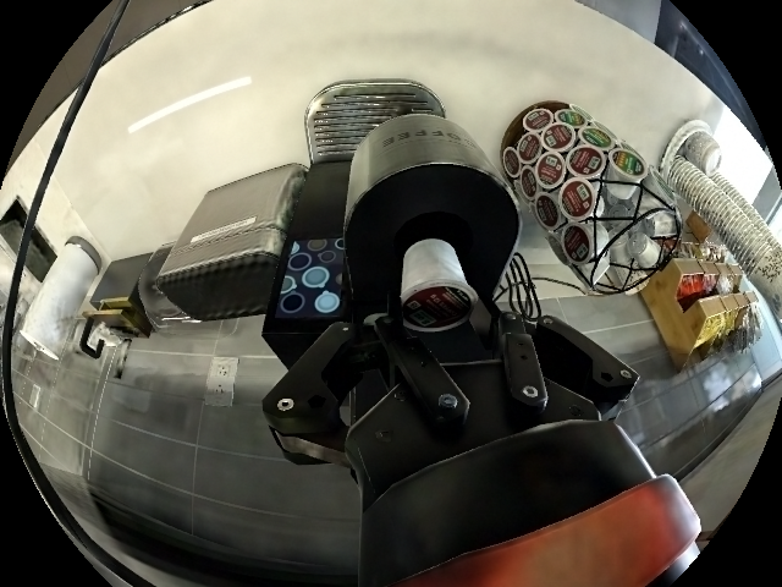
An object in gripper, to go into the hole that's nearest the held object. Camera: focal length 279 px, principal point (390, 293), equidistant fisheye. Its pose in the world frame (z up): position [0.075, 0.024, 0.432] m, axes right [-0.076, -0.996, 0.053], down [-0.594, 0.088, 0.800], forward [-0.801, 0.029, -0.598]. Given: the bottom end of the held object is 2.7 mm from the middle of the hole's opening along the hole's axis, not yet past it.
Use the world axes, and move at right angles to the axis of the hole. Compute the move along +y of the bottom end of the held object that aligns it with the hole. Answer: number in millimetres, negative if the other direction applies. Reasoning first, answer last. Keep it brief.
Move right ≈ 4.8 mm, along [0.18, -0.98, 0.00]
Move farther from the camera ≈ -9.0 mm, along [-0.98, -0.18, 0.00]
y: 4.8 × -0.98 + -9.0 × -0.18 = -3.1 mm
So: -3.1
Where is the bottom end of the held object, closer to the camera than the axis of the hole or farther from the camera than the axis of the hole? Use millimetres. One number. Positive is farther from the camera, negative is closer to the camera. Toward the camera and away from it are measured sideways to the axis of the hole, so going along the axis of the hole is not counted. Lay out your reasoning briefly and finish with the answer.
Leading end at (429, 257), hole at (433, 244)
Gap along the axis ≈ 2.7 mm
Pushed straight in, it lands at (428, 254)
Its miss has a component of 9.1 px farther from the camera
Scale that way ≈ 1.02 px/mm
Offset = 9.1 / 1.02 = 8.9 mm
So: 8.9
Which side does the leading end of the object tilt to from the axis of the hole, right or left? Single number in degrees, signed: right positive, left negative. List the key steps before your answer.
Leading end at (429, 257)
30 mm back along its center line: (434, 289)
If it were straight, that would be at (436, 291)
The difference has a component of 1.6 px left
At about 1.59 px/mm, that's 1.6 / 1.59 = 1.0 mm
Its tail end leans asin(1.0 / 30) = 2° that way, so its leading end points right
So: 2
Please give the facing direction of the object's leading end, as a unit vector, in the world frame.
[-0.06, -0.04, -1.00]
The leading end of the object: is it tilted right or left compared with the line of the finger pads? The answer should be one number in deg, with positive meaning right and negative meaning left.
1
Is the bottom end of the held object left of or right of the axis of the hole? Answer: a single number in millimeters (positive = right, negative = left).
-4.8
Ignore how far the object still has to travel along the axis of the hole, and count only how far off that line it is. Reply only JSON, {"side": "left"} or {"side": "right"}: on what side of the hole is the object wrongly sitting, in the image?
{"side": "left"}
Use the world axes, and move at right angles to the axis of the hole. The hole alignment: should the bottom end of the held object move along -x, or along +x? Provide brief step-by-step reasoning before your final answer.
Move right ≈ 4.8 mm, along [0.18, -0.98, 0.00]
Move farther from the camera ≈ -9.0 mm, along [-0.98, -0.18, 0.00]
x: 4.8 × 0.18 + -9.0 × -0.98 = 9.7 mm
So: +x
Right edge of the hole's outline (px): (473, 236)
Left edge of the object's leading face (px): (404, 261)
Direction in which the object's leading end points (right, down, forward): [0.00, -0.77, 0.64]
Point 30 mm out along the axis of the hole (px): (441, 277)
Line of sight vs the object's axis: 43 deg
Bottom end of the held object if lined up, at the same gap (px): (434, 246)
